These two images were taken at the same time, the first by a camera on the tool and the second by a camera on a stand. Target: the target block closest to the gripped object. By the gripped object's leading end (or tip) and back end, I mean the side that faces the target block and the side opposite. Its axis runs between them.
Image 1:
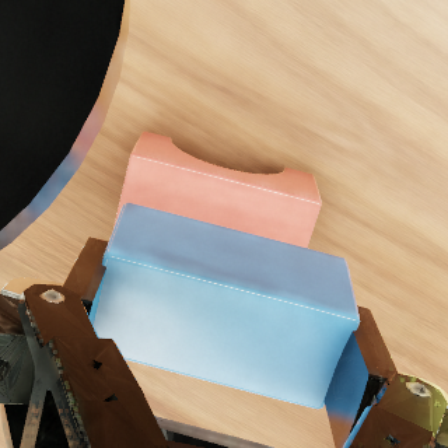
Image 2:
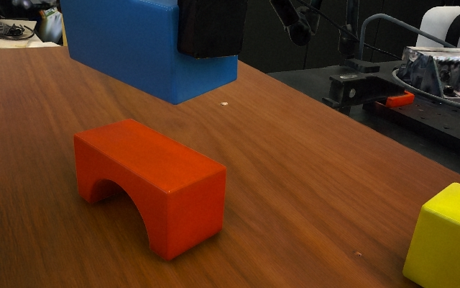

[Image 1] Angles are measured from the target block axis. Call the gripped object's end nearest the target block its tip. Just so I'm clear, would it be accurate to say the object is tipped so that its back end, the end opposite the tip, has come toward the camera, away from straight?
No

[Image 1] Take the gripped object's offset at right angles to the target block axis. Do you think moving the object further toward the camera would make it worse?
No

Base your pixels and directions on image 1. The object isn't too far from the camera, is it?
Yes, it is.

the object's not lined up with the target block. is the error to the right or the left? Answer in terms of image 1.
to the right

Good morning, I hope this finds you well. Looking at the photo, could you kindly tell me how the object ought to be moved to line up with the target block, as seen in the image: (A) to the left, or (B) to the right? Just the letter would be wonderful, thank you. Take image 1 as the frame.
A
